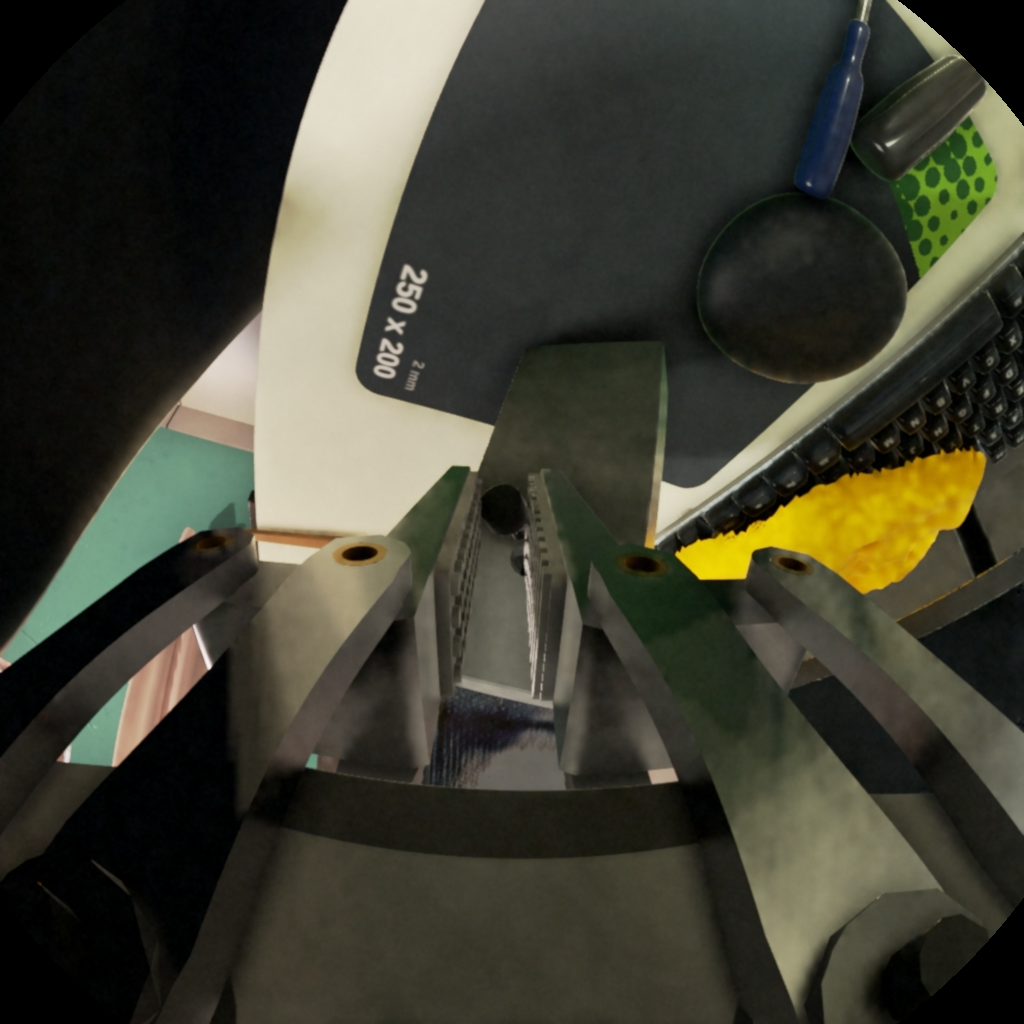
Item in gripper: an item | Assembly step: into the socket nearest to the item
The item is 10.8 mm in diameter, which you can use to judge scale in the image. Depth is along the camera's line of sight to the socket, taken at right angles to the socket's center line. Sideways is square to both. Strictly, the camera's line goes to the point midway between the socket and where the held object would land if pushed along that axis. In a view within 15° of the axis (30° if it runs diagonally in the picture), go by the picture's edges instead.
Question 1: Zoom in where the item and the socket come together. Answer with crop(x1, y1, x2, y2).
crop(480, 480, 600, 600)
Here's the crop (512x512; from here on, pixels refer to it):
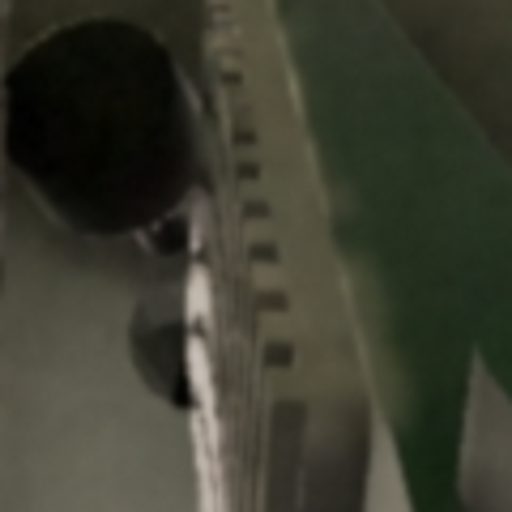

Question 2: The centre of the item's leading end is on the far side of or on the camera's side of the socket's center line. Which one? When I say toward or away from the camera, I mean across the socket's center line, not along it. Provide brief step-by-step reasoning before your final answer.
Leading end at [170, 236], socket at [219, 325]
Gap along the axis ≈ 4.1 mm
Pushed straight in, it lands at [188, 268]
Its miss has a component of 64.9 px away from the camera
Scale that way ≈ 13.41 px/mm
Offset = 64.9 / 13.41 = 4.8 mm
=> Far side

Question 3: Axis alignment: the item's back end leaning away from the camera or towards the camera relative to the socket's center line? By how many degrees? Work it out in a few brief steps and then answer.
Leading end at [170, 236]
10 mm back along its center line: [116, 150]
If it were straight, that would be at [120, 151]
The difference has a component of 2.7 px away from the camera
At about 13.77 px/mm, that's 2.7 / 13.77 = 0.2 mm
Its back end leans asin(0.2 / 10) = 1° that way, so its leading end points towards the camera
=> Away, 1 degree

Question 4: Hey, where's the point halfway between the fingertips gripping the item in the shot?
[101, 161]

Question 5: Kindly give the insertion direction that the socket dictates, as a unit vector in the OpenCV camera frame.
[0.30, 0.53, 0.79]

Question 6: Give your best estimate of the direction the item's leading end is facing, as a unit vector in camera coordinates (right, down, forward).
[0.32, 0.54, 0.78]

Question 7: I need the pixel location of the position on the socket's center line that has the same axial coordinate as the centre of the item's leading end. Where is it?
[201, 295]
